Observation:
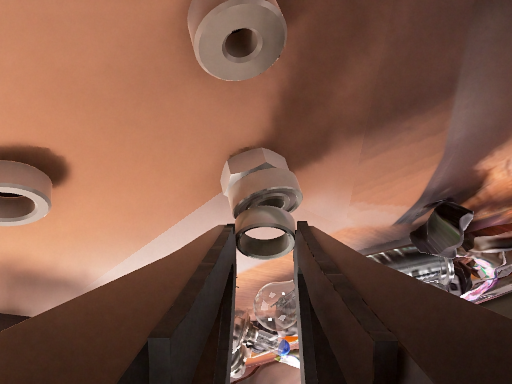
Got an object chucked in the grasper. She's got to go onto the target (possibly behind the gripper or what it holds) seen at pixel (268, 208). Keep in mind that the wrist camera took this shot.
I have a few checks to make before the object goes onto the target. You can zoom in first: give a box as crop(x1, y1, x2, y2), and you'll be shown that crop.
crop(200, 140, 340, 280)
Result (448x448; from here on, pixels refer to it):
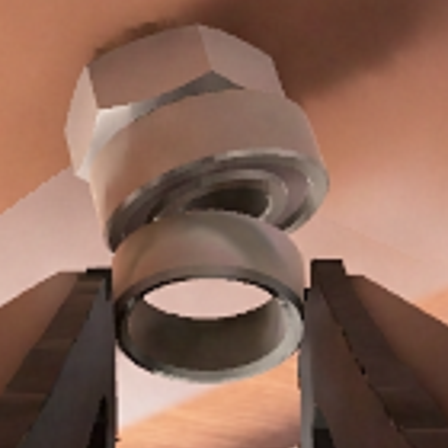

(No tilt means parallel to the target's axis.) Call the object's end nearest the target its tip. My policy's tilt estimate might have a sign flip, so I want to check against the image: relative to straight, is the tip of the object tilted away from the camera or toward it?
The tip is tilted away from the camera.

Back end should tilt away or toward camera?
away

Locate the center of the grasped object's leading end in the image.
(207, 268)

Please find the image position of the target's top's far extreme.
(231, 265)

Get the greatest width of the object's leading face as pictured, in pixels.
193

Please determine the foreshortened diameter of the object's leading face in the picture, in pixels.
119

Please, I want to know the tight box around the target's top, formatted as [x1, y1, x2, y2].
[105, 154, 331, 274]

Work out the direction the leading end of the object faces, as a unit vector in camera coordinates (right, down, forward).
[0.00, -0.73, 0.68]

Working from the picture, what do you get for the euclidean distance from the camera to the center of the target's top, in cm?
10.8 cm

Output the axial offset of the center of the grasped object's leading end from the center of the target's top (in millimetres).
4.2

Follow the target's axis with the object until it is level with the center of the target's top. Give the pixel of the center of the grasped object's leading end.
(196, 228)

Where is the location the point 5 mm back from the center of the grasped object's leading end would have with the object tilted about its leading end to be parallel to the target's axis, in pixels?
(220, 318)

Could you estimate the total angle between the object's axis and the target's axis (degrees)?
18.3
